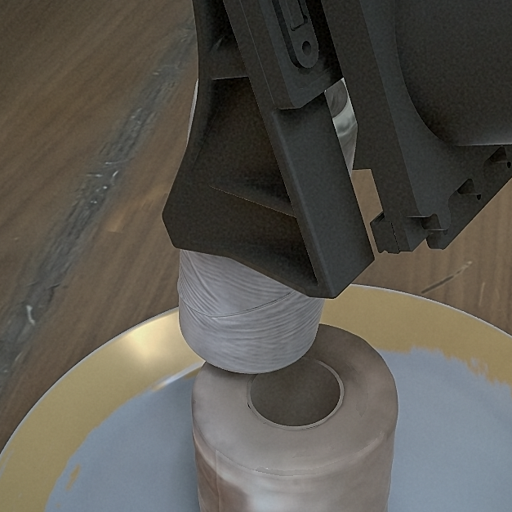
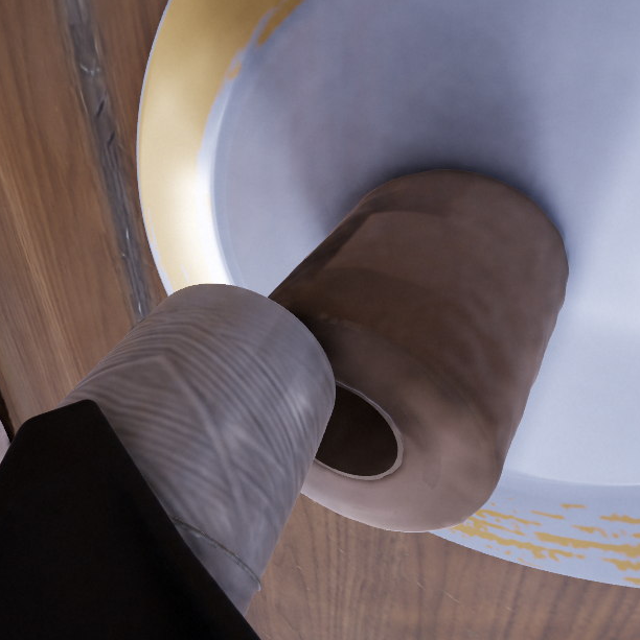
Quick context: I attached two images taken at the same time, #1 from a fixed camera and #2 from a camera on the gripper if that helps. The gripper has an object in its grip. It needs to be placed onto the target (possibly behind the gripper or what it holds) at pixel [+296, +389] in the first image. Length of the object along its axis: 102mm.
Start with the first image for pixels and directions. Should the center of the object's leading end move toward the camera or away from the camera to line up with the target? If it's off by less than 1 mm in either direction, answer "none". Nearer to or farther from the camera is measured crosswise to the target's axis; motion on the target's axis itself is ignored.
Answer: Toward
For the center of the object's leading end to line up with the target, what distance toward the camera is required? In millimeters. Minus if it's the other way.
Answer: 24.9
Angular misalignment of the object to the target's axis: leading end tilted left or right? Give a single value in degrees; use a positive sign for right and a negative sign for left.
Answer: -6.8
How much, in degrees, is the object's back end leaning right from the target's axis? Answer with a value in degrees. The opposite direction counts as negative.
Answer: 6.8
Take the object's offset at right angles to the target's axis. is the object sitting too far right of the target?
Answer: no
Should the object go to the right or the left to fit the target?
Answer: It should go to the right.
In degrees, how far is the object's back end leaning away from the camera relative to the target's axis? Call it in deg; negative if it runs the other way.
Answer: -1.5
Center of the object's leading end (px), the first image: x=247, y=326
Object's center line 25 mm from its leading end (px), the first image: x=254, y=276
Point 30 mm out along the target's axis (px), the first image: x=297, y=327
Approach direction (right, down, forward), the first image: [-0.06, 0.76, 0.64]
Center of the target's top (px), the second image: x=335, y=432
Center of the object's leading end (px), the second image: x=241, y=360
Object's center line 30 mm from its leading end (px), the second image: x=182, y=446
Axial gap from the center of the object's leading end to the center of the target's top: 6.5 mm
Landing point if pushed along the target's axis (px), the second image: x=254, y=345
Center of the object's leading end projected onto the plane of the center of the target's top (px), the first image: x=248, y=339
